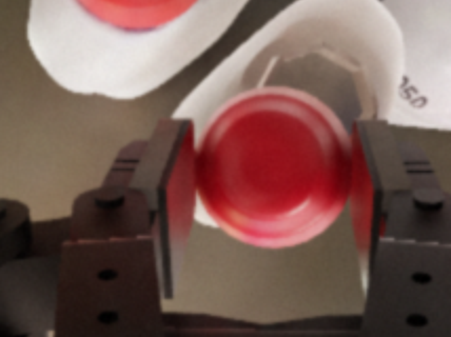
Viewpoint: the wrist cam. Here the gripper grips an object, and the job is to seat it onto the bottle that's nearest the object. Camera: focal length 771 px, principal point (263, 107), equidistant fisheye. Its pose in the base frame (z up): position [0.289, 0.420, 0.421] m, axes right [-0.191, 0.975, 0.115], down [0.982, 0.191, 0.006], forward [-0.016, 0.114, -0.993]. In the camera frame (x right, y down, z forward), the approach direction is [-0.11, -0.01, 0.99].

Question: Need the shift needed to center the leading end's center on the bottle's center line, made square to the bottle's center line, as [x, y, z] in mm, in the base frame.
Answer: [-15.0, 7.9, 0.0]
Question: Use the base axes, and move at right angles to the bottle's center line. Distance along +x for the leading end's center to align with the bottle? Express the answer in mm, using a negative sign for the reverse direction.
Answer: -15.0
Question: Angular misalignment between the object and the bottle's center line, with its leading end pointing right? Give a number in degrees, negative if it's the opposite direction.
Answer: 9
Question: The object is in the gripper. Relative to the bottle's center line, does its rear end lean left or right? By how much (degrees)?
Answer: Left, 9°
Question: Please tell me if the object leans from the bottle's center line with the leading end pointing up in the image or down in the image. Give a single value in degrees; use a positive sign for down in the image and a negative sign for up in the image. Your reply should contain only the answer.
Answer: 5
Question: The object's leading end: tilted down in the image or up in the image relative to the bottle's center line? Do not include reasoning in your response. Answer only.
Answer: Down
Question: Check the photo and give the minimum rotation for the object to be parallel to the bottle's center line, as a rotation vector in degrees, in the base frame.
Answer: [-10, 3, 0]
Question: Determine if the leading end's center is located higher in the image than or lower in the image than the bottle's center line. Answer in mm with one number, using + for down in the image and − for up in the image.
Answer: 13.2
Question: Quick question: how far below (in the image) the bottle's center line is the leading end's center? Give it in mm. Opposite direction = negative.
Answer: 13.2
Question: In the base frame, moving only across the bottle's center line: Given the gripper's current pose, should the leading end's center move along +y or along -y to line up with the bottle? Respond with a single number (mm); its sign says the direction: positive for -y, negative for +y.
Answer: -7.9
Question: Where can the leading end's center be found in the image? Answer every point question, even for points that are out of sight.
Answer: (273, 166)
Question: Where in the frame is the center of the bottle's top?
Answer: (318, 106)
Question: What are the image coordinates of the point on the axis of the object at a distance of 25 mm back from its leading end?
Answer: (269, 165)
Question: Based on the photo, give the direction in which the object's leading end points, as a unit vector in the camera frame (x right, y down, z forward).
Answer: [0.05, 0.09, 1.00]
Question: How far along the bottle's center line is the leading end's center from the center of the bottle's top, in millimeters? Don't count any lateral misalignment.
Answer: Unclear from nearly end-on: about 0 to 18 mm. A side view would settle it.
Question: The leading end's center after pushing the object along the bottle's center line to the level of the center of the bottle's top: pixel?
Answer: (271, 165)
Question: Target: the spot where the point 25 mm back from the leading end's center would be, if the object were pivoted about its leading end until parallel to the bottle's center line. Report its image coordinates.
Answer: (290, 178)
